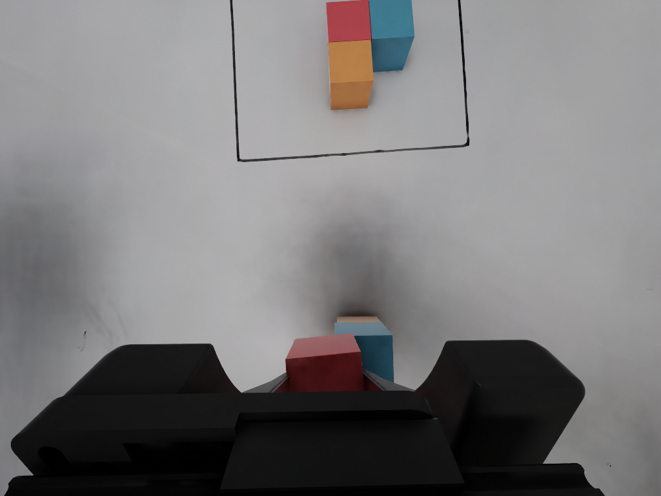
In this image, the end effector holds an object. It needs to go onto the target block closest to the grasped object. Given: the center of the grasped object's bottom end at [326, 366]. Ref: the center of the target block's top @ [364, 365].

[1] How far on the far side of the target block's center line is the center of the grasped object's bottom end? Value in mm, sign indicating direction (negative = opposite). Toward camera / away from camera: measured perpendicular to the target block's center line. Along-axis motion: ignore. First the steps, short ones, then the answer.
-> Leading end at [326, 366], target block at [364, 365]
Gap along the axis ≈ 1.8 mm
Pushed straight on, it lands at [326, 364]
Its miss has a component of 4.7 px to the near side
Scale that way ≈ 1.51 px/mm
Offset = 4.7 / 1.51 = 3.1 mm
Final answer: -3.1
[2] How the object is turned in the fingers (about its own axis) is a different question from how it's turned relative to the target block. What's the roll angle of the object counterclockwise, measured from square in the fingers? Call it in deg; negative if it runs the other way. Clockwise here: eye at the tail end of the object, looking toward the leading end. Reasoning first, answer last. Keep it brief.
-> Across its leading end, its midline runs from [297, 369] to [355, 363]
Square in the fingers, that would run from [297, 366] to [355, 365]
So it's rolled about 5° counterclockwise
Final answer: 5
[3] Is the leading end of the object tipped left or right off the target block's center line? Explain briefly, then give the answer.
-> Leading end at [326, 366]
30 mm back along its center line: [326, 386]
If it were straight, that would be at [324, 388]
The difference has a component of 1.8 px right
At about 1.8 px/mm, that's 1.8 / 1.8 = 1.0 mm
Its tail end leans asin(1.0 / 30) = 2° that way, so its leading end points left
Final answer: Left
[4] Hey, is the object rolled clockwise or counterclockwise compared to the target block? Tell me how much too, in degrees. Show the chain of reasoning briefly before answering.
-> Across its leading end, its midline runs from [297, 369] to [355, 363]
Matched to the target block, that would run from [297, 366] to [355, 365]
So it's rolled about 4° counterclockwise
Final answer: Counterclockwise, 4 degrees
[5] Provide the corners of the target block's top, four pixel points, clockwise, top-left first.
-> [334, 335], [392, 335], [394, 395], [335, 396]
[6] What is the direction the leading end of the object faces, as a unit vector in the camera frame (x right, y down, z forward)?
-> [-0.02, 0.10, 0.99]
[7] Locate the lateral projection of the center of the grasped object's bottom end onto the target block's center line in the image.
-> [364, 366]
